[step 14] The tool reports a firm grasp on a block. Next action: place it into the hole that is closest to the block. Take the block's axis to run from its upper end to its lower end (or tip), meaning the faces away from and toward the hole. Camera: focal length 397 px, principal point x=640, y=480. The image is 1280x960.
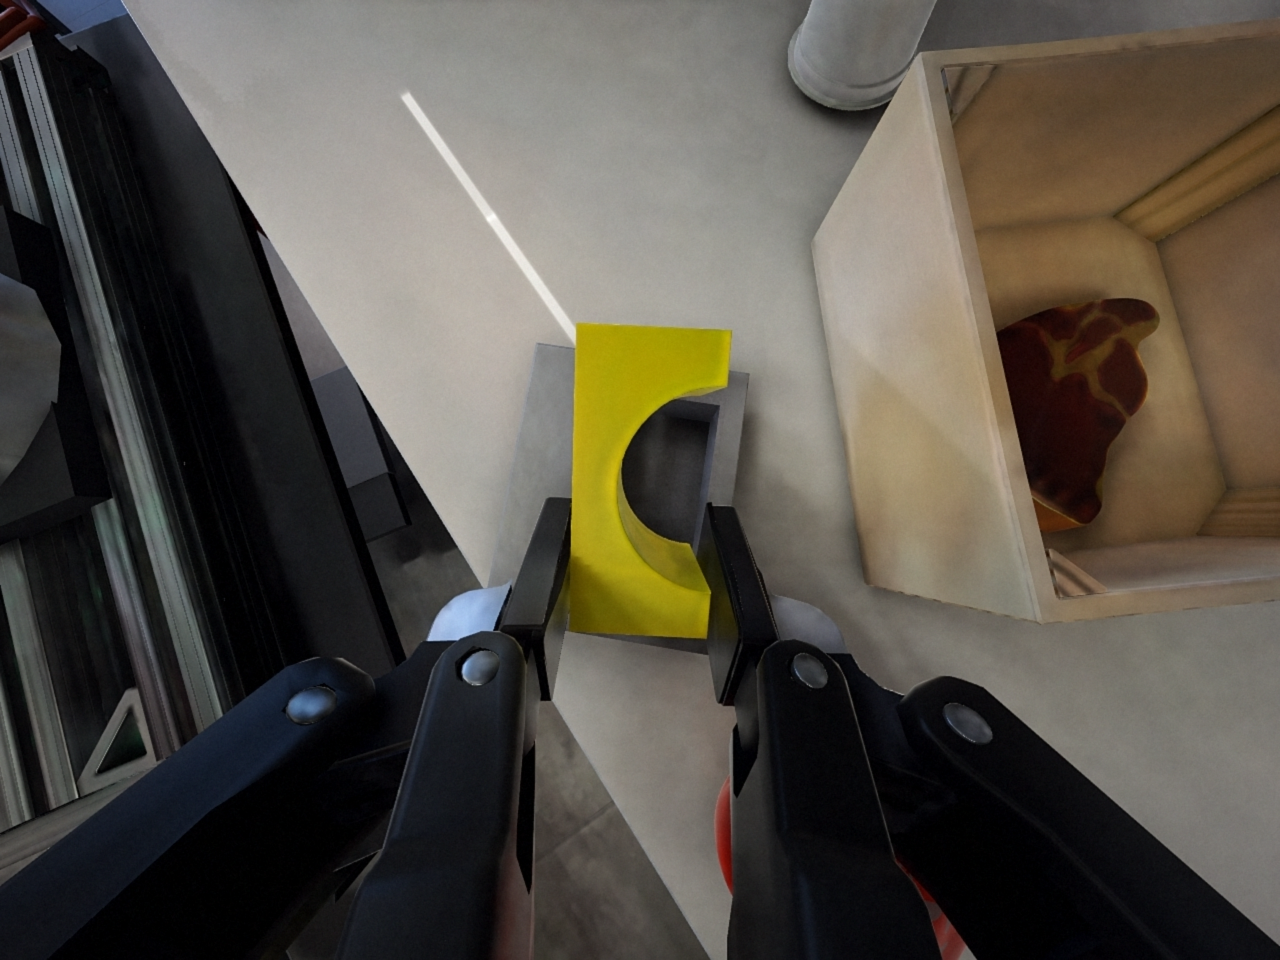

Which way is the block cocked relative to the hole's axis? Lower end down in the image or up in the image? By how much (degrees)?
Up, 16 degrees
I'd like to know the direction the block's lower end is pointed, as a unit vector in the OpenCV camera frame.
[-0.01, -0.16, 0.99]
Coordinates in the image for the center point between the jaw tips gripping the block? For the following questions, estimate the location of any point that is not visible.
x=639, y=531
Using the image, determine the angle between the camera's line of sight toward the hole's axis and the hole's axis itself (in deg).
5 degrees
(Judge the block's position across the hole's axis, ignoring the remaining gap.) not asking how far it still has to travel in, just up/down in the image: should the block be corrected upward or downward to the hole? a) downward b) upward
a
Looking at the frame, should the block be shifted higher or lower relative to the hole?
Lower
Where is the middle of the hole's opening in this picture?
x=658, y=495
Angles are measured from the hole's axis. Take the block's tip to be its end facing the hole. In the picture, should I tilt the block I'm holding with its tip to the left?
No
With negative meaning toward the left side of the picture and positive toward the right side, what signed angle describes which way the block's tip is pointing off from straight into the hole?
-2°
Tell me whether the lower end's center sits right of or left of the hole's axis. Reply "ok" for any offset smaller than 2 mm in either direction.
Left
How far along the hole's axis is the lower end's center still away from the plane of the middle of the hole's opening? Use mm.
Can't tell exactly when looking along the axis: probably 10 to 23 mm. A look from the side would settle it.
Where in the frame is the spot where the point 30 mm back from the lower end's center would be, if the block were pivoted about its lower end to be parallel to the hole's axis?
x=640, y=446
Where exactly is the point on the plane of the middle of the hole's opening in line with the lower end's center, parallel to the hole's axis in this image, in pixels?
x=642, y=475
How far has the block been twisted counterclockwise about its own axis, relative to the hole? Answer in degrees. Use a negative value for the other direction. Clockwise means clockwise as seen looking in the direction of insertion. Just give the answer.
6
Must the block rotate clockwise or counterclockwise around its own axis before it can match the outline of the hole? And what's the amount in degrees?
Clockwise, 6 degrees
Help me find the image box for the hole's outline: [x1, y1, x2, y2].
[593, 391, 720, 607]
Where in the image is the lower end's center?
x=642, y=469
